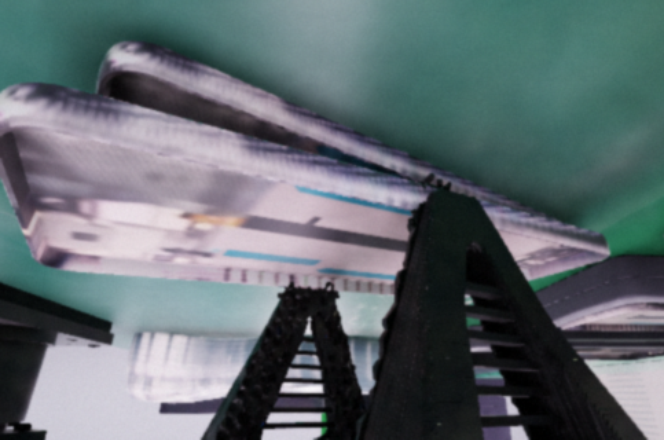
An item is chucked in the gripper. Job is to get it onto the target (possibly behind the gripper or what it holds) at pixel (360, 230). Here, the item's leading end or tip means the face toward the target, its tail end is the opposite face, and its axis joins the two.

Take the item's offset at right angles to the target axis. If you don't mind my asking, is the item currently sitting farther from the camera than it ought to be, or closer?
closer
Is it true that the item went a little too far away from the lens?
No
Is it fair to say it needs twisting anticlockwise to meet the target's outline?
No
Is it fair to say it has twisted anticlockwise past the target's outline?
Yes
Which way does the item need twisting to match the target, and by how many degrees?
Clockwise, 3°
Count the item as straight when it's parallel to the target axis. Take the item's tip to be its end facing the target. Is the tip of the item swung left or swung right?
It's swung left.
